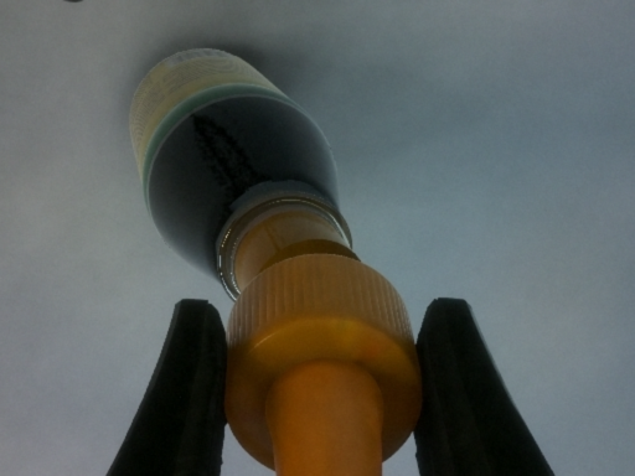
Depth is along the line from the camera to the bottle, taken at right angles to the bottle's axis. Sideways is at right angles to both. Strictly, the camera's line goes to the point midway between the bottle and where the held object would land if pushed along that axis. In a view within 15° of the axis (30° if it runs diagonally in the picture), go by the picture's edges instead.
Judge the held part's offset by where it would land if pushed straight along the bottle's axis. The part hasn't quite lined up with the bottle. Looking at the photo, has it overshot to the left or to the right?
It has overshot to the left.

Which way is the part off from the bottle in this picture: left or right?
left

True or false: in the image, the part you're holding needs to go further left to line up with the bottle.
False

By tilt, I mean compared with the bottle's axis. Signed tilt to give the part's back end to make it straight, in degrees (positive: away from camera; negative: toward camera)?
+7.5°

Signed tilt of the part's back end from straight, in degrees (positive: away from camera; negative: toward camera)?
-7.5°

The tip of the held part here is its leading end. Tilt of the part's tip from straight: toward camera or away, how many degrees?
Away, 7.5°

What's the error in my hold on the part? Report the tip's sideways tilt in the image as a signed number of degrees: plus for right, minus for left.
12.7°

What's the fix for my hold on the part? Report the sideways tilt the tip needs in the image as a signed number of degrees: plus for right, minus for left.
-12.7°

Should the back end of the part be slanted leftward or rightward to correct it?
It should be slanted rightward.

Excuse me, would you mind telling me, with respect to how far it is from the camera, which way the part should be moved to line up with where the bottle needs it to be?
Farther from the camera

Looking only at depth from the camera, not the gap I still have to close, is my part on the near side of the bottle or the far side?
It's on the near side.
